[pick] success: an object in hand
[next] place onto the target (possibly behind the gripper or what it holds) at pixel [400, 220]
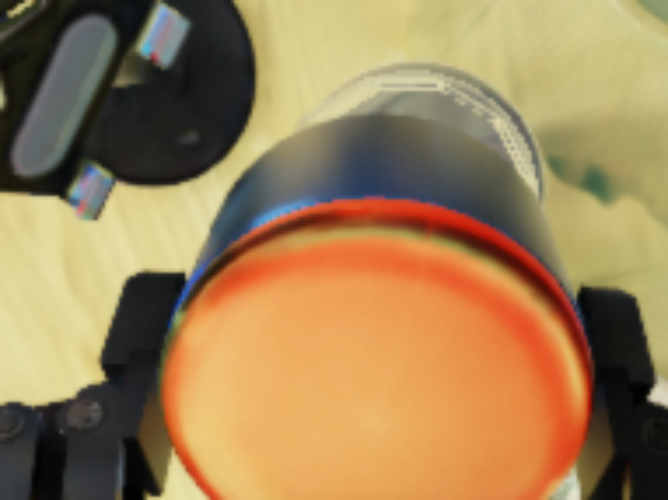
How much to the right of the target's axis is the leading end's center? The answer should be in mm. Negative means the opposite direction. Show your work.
Leading end at [382, 284], target at [400, 220]
Gap along the axis ≈ 21.0 mm
Pushed straight on, it lands at [393, 263]
Its miss has a component of 7.0 px left
Scale that way ≈ 4.84 px/mm
Offset = 7.0 / 4.84 = 1.4 mm
So: -1.4
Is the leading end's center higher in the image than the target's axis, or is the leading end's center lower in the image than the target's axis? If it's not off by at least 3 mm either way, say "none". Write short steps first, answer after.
Leading end at [382, 284], target at [400, 220]
Gap along the axis ≈ 21.0 mm
Pushed straight on, it lands at [393, 263]
Its miss has a component of 43.9 px toward the bottom of the picture
Scale that way ≈ 4.83 px/mm
Offset = 43.9 / 4.83 = 9.1 mm
So: lower
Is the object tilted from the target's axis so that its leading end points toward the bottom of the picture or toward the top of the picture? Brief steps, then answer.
Leading end at [382, 284]
30 mm back along its center line: [378, 375]
If it were straight, that would be at [360, 327]
The difference has a component of 50.3 px toward the bottom of the picture
At about 6.49 px/mm, that's 50.3 / 6.49 = 7.8 mm
Its tail end leans asin(7.8 / 30) = 15° that way, so its leading end points toward the top of the picture
So: up
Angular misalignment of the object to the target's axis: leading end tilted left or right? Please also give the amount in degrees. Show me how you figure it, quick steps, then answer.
Leading end at [382, 284]
30 mm back along its center line: [378, 375]
If it were straight, that would be at [360, 327]
The difference has a component of 16.4 px right
At about 6.74 px/mm, that's 16.4 / 6.74 = 2.4 mm
Its tail end leans asin(2.4 / 30) = 5° that way, so its leading end points left
So: left, 5°
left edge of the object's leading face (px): [210, 288]
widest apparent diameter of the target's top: 277 px
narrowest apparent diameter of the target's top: 268 px
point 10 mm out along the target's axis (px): [395, 226]
